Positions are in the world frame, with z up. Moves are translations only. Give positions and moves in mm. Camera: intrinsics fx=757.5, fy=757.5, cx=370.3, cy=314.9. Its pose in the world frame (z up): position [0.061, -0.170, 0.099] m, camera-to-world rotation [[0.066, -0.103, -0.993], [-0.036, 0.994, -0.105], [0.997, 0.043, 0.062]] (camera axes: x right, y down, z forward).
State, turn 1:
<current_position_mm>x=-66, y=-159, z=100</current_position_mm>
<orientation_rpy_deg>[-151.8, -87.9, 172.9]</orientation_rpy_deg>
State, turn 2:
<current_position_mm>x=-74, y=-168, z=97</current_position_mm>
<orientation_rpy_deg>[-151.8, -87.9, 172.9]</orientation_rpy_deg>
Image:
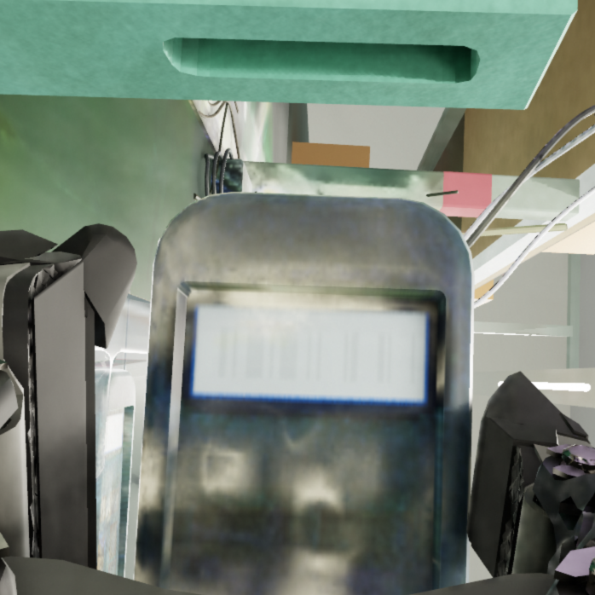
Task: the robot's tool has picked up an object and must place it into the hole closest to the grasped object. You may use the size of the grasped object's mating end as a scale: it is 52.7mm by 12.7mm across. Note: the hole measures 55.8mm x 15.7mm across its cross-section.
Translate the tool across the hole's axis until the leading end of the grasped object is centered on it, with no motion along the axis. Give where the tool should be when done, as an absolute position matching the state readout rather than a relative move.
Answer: x=-78, y=-168, z=97
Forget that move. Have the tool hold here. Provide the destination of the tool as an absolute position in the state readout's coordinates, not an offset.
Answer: x=-74, y=-168, z=97
